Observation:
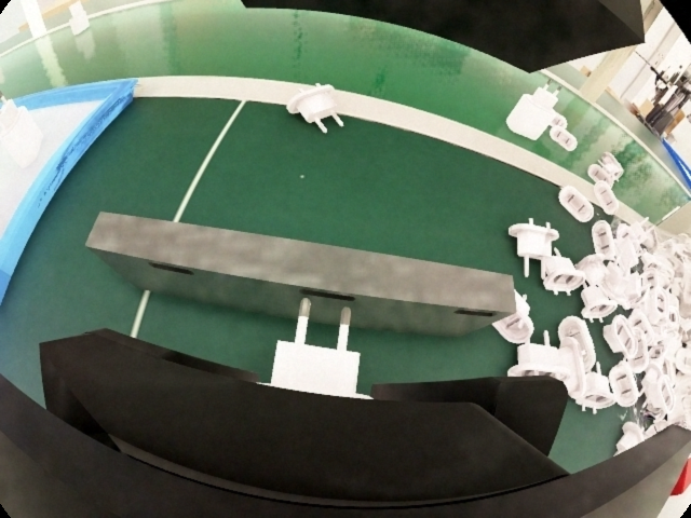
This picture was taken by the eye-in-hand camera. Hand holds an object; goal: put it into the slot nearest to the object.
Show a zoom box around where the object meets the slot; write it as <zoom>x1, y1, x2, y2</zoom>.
<zoom>230, 210, 410, 390</zoom>
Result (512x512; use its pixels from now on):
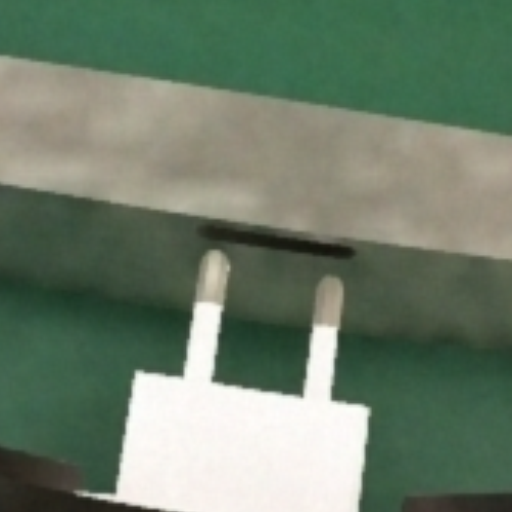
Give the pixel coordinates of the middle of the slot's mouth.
(275, 242)
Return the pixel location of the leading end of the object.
(275, 265)
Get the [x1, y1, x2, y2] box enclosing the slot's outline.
[193, 226, 357, 257]
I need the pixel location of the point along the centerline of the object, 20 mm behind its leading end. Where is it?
(256, 409)
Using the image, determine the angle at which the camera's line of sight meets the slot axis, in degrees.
72
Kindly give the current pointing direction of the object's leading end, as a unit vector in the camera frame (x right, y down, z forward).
[0.12, -0.93, 0.34]
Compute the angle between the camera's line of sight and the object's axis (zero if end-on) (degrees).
79
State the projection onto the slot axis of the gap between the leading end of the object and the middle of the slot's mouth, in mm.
3.3
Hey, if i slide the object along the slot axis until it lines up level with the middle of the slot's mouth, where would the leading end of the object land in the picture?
(278, 242)
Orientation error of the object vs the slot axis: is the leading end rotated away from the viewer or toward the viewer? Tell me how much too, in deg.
6° toward
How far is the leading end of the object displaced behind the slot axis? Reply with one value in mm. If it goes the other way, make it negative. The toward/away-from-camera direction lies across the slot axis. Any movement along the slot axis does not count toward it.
-0.1
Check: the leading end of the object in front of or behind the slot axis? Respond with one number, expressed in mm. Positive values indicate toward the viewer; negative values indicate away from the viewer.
0.1
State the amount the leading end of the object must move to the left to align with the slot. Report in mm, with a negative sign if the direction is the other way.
0.4
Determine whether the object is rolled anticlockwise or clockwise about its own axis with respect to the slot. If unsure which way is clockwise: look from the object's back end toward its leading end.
clockwise
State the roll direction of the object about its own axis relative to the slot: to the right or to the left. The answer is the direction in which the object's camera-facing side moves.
right
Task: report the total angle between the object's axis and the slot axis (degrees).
6
